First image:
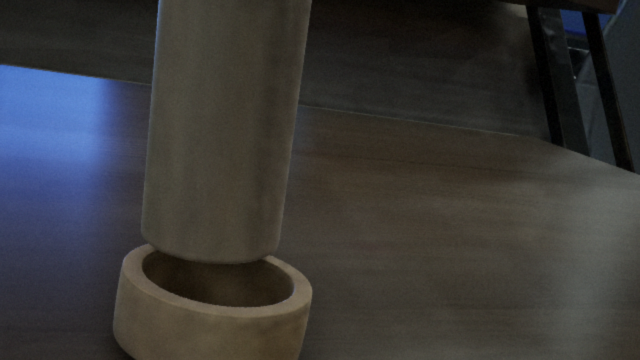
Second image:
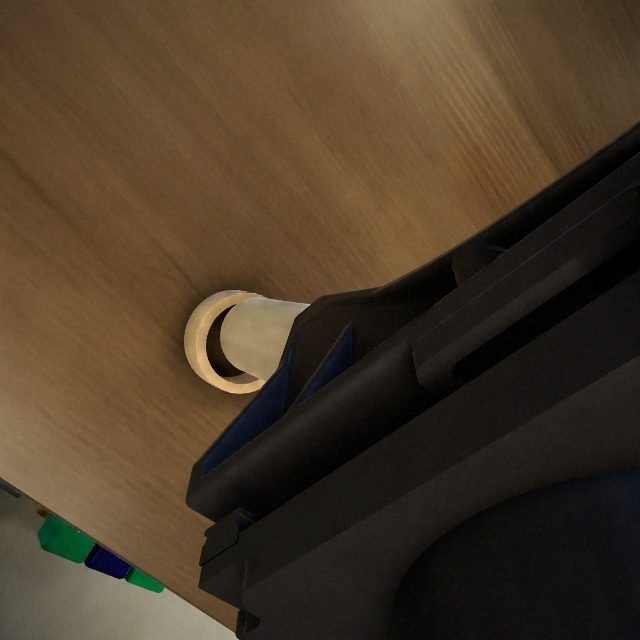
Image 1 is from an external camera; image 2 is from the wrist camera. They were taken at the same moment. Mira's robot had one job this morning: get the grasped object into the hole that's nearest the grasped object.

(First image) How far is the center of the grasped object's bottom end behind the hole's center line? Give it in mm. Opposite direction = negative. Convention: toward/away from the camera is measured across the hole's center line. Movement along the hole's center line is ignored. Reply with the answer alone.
3.0

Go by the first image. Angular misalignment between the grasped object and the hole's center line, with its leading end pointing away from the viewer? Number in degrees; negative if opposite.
3.1

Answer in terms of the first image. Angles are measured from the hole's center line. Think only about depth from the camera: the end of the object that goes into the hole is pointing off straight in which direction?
Away from the camera

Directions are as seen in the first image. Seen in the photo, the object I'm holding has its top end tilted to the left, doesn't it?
Yes

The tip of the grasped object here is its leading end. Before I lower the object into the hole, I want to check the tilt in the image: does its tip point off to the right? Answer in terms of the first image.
Yes

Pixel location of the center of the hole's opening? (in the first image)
[219, 273]

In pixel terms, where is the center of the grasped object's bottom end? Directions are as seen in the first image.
[210, 237]

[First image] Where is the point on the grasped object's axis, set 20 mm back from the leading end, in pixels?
[220, 147]

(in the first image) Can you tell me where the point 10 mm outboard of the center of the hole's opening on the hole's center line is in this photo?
[227, 229]

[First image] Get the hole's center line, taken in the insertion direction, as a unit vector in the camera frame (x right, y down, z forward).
[-0.20, 0.95, 0.22]

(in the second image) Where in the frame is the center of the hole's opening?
[245, 343]

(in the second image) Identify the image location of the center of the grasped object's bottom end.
[256, 335]

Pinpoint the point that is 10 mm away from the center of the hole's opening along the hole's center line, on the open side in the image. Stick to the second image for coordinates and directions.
[256, 347]

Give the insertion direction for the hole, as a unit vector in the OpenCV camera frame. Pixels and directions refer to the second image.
[-0.51, -0.12, 0.85]

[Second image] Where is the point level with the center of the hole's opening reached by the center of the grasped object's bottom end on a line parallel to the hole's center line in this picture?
[248, 332]

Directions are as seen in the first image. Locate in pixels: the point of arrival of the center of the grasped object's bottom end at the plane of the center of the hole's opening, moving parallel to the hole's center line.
[205, 265]
